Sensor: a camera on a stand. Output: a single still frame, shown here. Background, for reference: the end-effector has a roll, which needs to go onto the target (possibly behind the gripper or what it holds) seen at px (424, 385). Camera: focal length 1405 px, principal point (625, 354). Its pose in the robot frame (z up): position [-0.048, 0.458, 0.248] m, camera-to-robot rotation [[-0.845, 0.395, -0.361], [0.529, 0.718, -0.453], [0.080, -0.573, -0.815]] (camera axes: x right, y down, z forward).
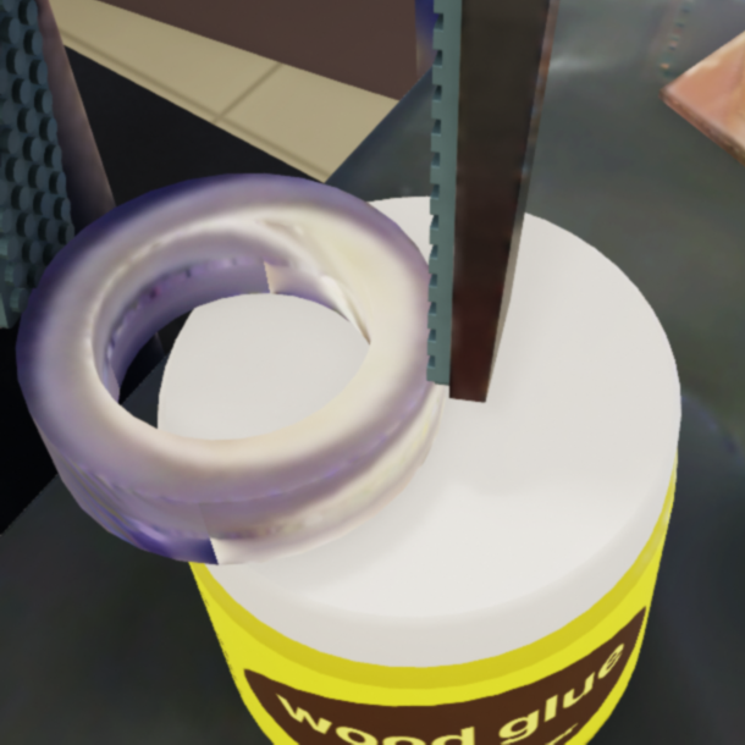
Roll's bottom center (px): (251, 395)
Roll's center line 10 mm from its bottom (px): (242, 354)
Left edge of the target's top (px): (157, 427)
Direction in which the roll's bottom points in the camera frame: [-0.09, 0.58, 0.81]
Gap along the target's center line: 2 mm
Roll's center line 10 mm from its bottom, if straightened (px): (241, 354)
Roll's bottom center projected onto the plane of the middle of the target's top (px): (253, 402)
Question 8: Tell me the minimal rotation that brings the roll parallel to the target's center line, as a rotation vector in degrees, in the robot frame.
[0, 1, 0]
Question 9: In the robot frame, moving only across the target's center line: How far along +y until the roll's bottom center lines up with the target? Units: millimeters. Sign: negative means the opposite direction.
9
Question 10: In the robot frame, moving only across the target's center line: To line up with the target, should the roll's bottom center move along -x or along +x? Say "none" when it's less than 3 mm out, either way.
-x
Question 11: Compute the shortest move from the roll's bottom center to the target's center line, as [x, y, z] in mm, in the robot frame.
[-22.5, 9.1, 0.0]
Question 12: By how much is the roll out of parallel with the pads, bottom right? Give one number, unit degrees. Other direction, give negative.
-1
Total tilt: 1°
